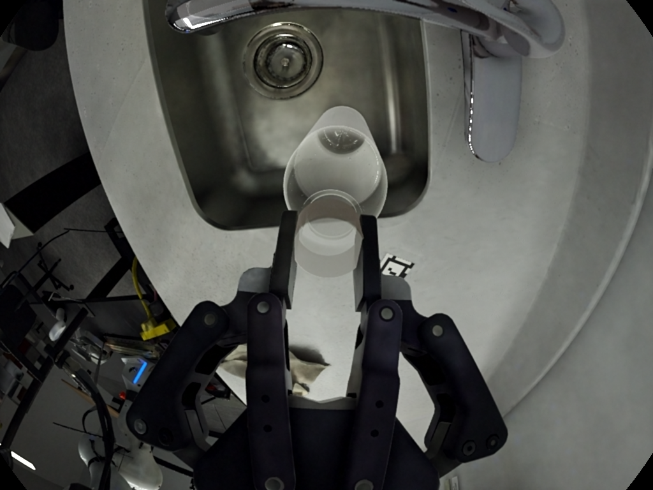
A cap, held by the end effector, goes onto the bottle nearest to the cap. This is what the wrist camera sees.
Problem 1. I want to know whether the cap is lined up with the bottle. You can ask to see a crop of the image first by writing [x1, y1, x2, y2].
[250, 130, 390, 270]
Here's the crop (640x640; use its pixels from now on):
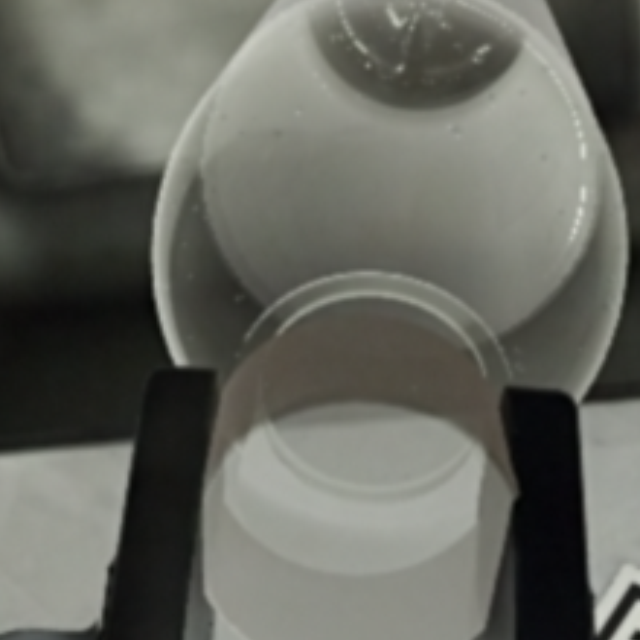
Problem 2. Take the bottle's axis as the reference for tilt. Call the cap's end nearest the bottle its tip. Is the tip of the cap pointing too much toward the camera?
No
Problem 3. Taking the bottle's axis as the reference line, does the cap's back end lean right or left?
right
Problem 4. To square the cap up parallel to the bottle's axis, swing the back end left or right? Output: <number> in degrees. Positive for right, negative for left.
-4
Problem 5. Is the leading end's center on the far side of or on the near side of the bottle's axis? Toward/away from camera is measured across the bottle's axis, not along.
near side
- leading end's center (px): (357, 451)
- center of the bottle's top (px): (370, 412)
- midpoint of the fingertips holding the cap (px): (359, 434)
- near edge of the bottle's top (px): (388, 279)
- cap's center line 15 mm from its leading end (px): (358, 533)
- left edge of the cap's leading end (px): (209, 437)
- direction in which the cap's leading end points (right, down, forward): [0.00, -0.53, 0.85]
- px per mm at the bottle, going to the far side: 7.6
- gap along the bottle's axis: 18 mm
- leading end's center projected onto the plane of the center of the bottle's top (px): (369, 367)
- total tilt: 5°
